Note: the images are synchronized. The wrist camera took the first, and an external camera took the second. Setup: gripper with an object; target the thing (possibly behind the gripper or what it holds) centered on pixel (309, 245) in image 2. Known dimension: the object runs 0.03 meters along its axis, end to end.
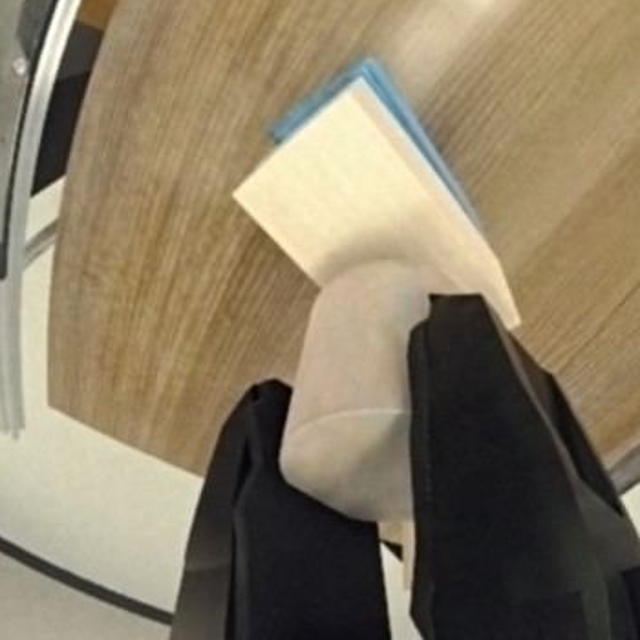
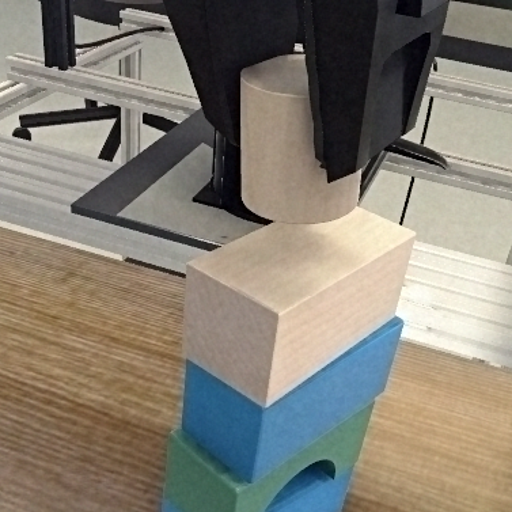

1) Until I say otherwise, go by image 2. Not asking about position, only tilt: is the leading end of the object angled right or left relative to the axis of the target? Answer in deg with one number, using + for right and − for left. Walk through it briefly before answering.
Leading end at (299, 197)
30 mm back along its center line: (305, 73)
If it were straight, that would be at (318, 74)
The difference has a component of 12.8 px left
At about 4.53 px/mm, that's 12.8 / 4.53 = 2.8 mm
Its tail end leans asin(2.8 / 30) = 5° that way, so its leading end points right
Final answer: 5
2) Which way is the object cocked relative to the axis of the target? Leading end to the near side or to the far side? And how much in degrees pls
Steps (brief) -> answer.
If it were straight, the object would be seen about 64° from end-on
It's seen about 64° from end-on
Its tail end leans 64 - 64 = 0°
Final answer: 0 degrees
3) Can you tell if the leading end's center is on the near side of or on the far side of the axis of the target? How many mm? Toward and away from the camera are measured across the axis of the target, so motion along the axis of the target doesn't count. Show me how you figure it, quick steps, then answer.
Image 2: leading end at (299, 197), target at (309, 245)
Image 1: leading end at (392, 327), target at (385, 261)
Let g be the gap along the axis, d the offset away from image 2's camera, and s the offset to the right in image 2
s ≈ -4.3 mm
In image 2 it looks 11.3 mm out along the axis: 0.87 g + 0.49 d + 0.01 s = 11.3
In image 1 it looks 2.0 mm across the axis (right is positive): -0.97 d + 0.26 s = 2.0
Solving: g = 14.8 mm, d = -3.2 mm
Final answer: near side, 3.2 mm
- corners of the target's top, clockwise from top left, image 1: (226, 193), (348, 90), (524, 326), (414, 386)
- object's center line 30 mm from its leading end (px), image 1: (386, 478)
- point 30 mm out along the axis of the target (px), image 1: (379, 360)
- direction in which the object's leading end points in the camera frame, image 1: [-0.01, -0.69, 0.72]
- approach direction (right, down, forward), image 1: [-0.03, -0.62, 0.78]
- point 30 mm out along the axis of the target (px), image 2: (327, 135)
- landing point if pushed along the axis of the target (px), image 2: (291, 249)
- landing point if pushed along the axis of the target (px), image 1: (394, 283)
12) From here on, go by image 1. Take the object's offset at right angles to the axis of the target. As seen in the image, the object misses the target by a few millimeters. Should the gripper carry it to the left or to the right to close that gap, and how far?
To the left, 1.9 mm
